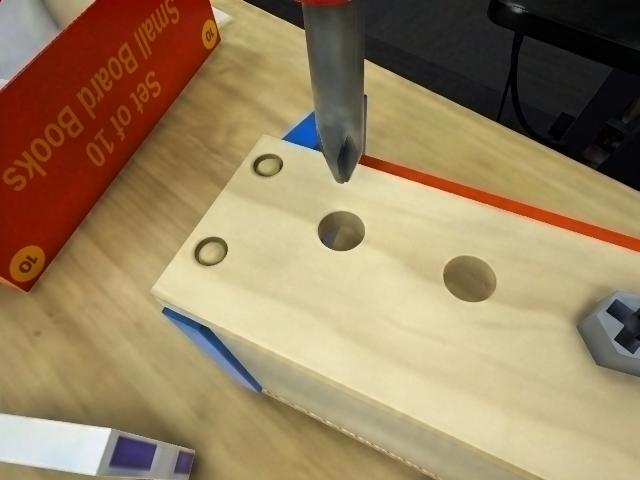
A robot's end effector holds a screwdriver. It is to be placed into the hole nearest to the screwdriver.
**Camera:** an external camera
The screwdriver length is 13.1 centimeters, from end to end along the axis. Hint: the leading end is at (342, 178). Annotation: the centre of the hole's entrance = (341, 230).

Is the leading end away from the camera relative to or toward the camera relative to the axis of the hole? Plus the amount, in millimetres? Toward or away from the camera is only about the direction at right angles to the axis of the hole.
Toward, 1.4 mm

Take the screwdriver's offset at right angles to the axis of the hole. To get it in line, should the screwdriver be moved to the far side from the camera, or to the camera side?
To the far side from the camera, 1.4 mm.
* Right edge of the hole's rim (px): (365, 229)
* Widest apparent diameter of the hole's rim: 47 px
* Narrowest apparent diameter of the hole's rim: 40 px
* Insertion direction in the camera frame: [0.07, 0.51, 0.86]
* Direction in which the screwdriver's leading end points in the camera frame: [0.08, 0.50, 0.86]
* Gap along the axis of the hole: 27.6 mm
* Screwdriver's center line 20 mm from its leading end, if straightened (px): (340, 119)
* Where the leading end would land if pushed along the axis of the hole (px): (344, 233)
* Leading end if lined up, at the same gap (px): (338, 173)
